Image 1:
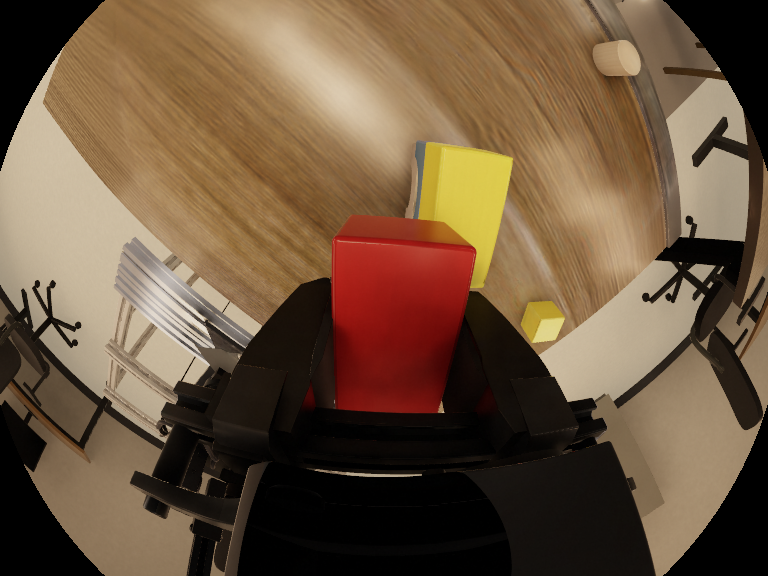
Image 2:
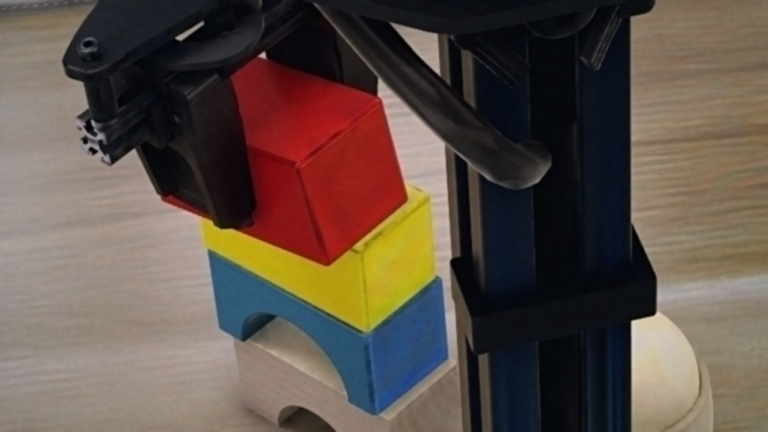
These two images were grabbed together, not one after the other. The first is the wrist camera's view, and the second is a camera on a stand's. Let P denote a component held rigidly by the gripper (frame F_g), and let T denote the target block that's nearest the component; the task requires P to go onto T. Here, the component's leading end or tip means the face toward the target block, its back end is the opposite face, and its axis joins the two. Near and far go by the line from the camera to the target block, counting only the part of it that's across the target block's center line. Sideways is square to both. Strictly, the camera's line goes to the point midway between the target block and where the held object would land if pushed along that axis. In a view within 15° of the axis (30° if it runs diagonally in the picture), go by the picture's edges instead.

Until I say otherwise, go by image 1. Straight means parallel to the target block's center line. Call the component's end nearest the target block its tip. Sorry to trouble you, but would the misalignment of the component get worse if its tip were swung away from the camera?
Yes

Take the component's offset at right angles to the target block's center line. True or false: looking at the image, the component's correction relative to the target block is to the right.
True

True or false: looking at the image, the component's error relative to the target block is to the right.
False

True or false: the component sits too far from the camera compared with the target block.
True

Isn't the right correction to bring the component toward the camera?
Yes
